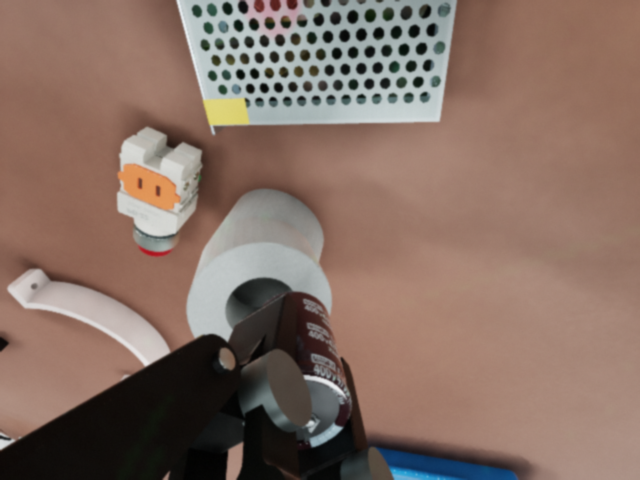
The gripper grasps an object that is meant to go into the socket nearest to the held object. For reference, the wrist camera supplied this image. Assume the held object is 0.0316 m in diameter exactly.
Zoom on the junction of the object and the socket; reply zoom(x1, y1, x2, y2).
zoom(180, 180, 420, 420)
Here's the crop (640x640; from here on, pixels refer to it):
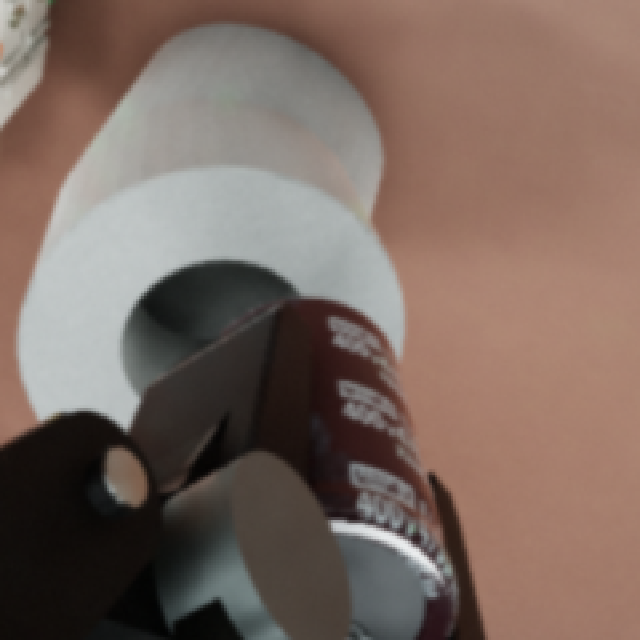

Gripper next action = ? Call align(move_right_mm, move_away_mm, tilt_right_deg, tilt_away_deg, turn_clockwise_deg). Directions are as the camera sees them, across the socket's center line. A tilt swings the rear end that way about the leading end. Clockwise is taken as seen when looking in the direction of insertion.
align(-12.3, 1.5, 5, 0, 0)

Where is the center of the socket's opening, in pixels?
(220,346)

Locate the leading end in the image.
(300,380)

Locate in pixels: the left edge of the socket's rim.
(121,364)

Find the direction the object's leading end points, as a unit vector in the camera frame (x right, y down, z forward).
[-0.12, -0.35, 0.93]

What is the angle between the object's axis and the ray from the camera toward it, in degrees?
35

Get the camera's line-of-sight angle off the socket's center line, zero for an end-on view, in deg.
32

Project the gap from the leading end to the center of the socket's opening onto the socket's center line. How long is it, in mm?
16.9 mm

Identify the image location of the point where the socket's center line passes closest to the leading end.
(224,403)

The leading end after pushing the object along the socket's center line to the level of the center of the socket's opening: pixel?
(288,326)
